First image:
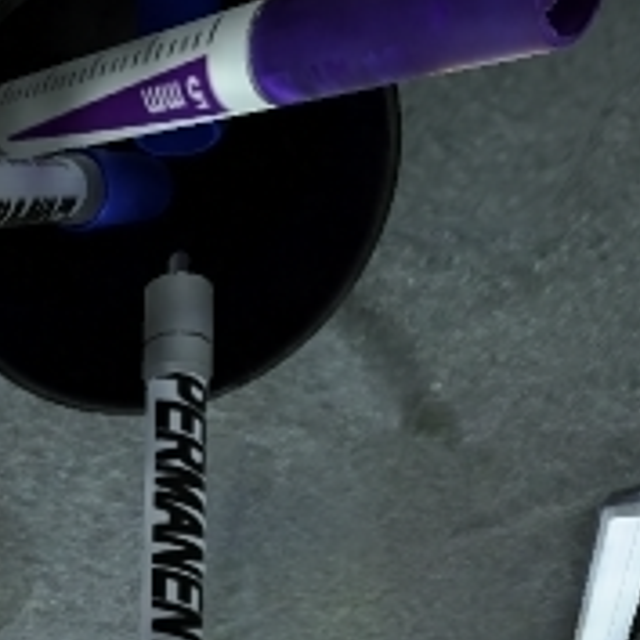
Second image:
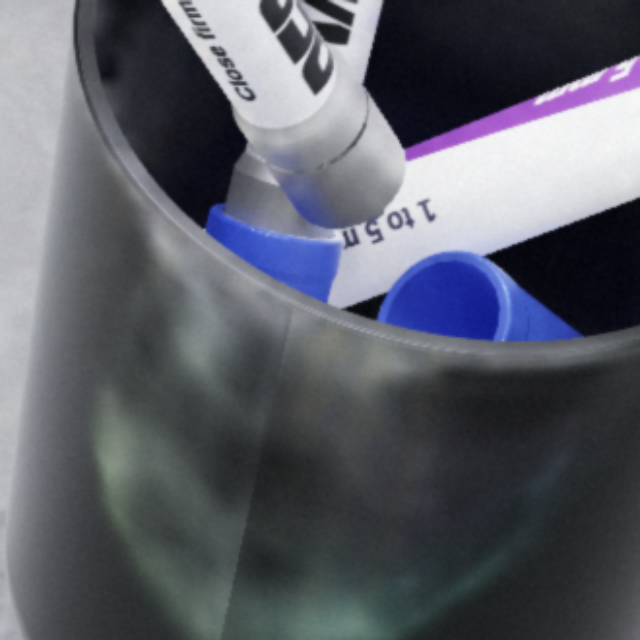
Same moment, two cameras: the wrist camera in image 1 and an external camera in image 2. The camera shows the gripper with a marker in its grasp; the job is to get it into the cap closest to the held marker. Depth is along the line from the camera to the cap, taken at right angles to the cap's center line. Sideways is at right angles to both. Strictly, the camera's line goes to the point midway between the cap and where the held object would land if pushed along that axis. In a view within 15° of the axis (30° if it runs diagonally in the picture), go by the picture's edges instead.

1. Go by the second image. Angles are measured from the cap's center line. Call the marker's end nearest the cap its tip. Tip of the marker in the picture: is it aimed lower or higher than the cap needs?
lower

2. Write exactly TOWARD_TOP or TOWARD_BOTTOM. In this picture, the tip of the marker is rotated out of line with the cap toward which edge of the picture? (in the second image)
TOWARD_BOTTOM

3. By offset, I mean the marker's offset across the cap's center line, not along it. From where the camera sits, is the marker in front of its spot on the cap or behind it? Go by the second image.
in front

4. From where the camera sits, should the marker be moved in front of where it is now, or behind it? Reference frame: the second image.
behind

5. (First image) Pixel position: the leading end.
(179, 252)

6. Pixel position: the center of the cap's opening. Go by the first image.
(177, 136)

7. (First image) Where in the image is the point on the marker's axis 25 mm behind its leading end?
(177, 377)

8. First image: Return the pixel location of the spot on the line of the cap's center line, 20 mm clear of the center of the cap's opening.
(177, 243)

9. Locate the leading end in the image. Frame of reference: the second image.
(373, 214)

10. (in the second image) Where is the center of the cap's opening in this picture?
(442, 321)

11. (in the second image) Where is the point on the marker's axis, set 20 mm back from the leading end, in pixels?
(307, 114)

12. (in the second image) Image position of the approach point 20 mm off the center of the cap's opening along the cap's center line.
(355, 259)

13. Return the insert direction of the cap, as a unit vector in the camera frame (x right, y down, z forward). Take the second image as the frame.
[0.44, 0.32, 0.84]

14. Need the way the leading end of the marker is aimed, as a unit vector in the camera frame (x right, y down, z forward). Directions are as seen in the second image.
[0.31, 0.48, 0.82]

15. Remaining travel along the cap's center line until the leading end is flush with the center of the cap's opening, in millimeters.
23.5 mm

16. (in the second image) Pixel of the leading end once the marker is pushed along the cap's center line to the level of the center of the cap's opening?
(474, 289)

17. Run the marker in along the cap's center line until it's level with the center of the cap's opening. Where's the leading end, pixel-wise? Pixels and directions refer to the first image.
(180, 123)
